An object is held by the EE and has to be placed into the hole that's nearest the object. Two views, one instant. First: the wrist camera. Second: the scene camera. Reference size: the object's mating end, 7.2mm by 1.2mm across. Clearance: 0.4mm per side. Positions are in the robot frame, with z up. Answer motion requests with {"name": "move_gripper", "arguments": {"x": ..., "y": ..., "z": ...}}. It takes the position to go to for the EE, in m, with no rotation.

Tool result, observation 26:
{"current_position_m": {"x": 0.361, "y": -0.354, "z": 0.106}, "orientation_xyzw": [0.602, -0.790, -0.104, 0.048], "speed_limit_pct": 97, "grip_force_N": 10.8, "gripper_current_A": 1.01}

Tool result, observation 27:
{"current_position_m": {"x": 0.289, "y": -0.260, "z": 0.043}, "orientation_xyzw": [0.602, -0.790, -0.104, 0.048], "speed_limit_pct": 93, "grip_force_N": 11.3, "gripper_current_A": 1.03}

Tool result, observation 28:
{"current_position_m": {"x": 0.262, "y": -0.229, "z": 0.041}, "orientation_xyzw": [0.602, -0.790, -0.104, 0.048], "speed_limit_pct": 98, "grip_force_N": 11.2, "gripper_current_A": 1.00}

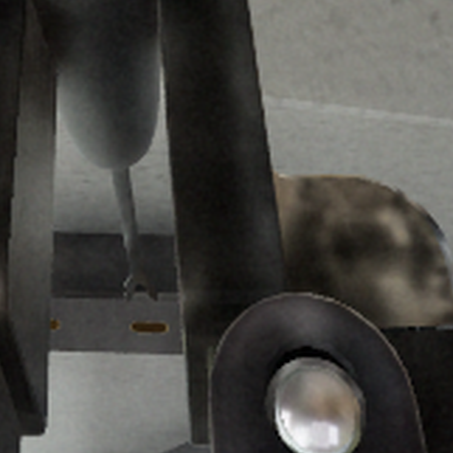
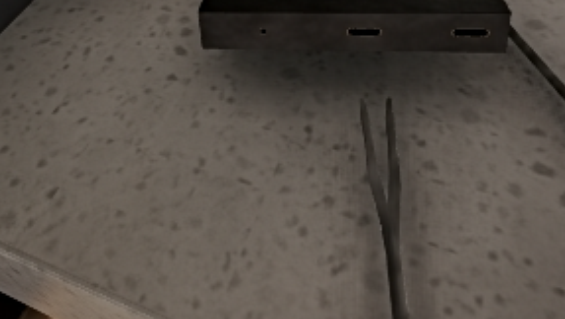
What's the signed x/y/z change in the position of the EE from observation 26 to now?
{"x": -0.099, "y": 0.125, "z": -0.065}
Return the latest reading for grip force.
11.2 N
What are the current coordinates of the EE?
{"x": 0.262, "y": -0.229, "z": 0.041}
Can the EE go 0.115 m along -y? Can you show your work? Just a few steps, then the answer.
Now at {"x": 0.262, "y": -0.229, "z": 0.041}
Move by {"x": 0.000, "y": -0.115, "z": 0.000}
x: 0.262 + 0.000 = 0.262
y: -0.229 - 0.115 = -0.344
z: 0.041 + 0.000 = 0.041
Final answer: {"name": "move_gripper", "arguments": {"x": 0.262, "y": -0.344, "z": 0.041}}
